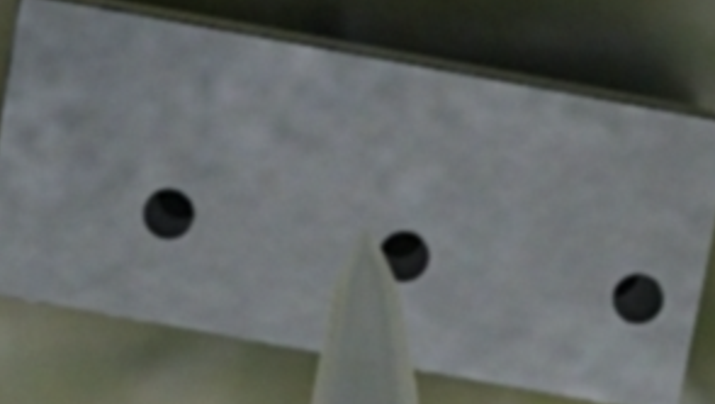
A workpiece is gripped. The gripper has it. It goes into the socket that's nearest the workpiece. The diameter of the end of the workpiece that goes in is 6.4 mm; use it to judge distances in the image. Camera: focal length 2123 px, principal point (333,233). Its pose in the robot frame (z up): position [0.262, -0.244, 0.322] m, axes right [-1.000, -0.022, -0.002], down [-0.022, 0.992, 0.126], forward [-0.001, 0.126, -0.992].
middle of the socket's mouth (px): (403,256)
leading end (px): (366,235)
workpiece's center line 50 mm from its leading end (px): (365,332)
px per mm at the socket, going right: 7.2
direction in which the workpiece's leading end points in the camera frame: [0.02, -0.21, 0.98]
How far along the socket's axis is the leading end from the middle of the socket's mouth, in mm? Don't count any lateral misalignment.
Unclear when looking along the axis: about 0 to 24 mm. A side view would settle it.
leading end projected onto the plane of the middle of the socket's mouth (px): (365,228)
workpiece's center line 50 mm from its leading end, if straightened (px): (372,292)
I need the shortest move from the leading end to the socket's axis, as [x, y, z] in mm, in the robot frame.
[-5.4, 3.8, 0.0]
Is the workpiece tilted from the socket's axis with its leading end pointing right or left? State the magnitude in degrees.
right, 0.9 deg
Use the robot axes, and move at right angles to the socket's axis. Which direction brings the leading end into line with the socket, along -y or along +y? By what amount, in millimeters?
+y, 4 mm
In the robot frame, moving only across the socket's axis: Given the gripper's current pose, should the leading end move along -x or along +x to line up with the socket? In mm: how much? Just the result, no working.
-x, 5 mm
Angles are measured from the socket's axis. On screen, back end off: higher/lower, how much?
Lower, 5.1°
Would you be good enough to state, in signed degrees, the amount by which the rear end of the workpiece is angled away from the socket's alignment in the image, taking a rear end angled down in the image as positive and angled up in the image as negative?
+5.1°
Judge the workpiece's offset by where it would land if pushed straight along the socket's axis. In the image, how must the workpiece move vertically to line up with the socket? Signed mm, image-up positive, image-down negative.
-4 mm
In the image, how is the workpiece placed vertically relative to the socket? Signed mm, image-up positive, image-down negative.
+4 mm
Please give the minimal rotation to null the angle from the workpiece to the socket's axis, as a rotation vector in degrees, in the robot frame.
[5, -1, 0]
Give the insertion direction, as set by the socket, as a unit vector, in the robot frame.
[0.00, 0.00, -1.00]
